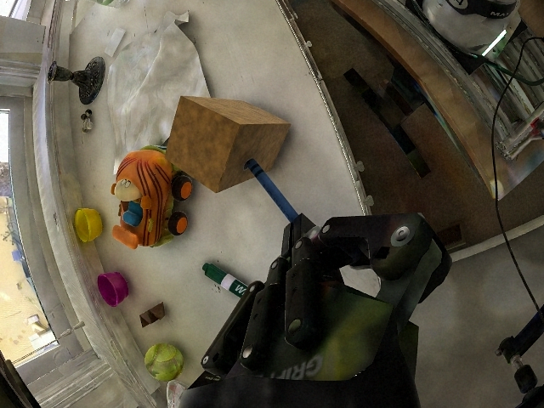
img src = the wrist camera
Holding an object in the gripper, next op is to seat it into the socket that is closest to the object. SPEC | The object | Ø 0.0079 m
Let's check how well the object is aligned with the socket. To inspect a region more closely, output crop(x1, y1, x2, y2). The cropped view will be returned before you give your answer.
crop(210, 100, 310, 200)
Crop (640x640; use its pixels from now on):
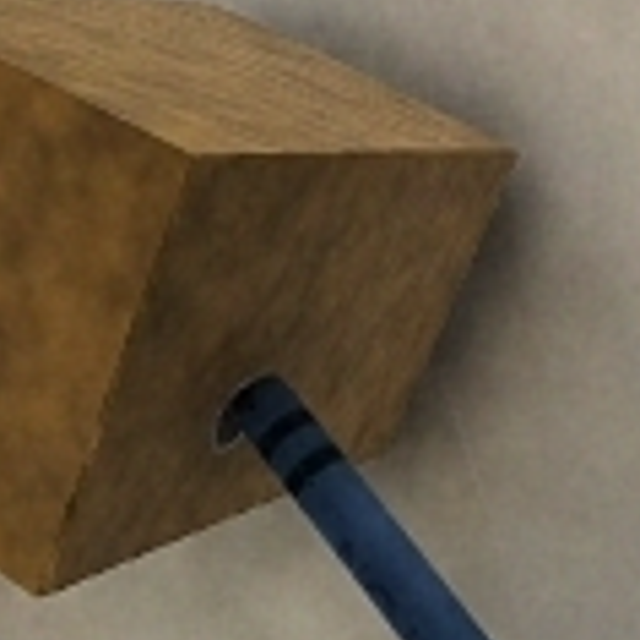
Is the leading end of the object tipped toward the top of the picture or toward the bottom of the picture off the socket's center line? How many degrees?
20° up
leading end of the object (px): x=254, y=393
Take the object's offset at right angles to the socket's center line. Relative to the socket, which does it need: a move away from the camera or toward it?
away
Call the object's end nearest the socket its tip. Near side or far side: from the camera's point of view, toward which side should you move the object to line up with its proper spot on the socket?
Far side
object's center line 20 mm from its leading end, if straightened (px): x=393, y=475
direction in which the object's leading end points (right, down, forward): [-0.59, -0.77, 0.25]
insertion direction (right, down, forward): [-0.82, -0.52, 0.23]
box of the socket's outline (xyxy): [215, 382, 259, 446]
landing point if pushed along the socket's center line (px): x=243, y=386
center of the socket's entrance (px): x=237, y=414
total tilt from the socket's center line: 20°
